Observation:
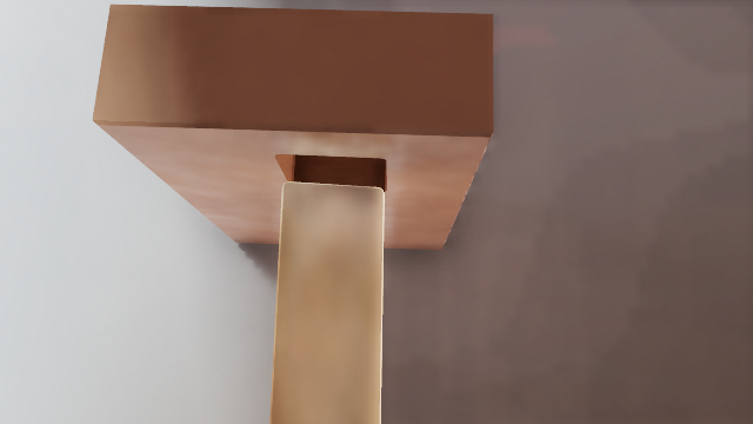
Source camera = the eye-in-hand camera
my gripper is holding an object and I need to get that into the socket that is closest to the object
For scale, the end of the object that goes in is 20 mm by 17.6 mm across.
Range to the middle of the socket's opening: 11.8 cm
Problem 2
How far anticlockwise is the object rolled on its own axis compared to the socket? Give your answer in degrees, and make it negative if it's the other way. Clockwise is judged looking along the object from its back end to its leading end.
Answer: -7
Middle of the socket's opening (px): [334, 174]
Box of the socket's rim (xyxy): [273, 153, 386, 192]
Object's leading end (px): [332, 195]
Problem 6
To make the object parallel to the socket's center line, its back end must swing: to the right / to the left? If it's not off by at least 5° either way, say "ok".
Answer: ok
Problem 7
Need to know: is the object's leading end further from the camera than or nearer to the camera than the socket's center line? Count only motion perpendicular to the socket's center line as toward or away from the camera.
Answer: Further
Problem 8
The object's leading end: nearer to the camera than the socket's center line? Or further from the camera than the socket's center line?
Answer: Further
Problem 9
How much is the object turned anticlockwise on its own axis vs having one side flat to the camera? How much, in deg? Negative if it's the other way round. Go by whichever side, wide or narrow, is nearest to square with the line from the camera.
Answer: -2
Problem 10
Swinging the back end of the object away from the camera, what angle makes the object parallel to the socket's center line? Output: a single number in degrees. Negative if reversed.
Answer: -2
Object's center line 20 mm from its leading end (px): [327, 305]
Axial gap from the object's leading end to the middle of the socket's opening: 3.3 mm
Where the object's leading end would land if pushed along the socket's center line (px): [333, 178]
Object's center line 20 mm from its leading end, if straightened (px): [325, 304]
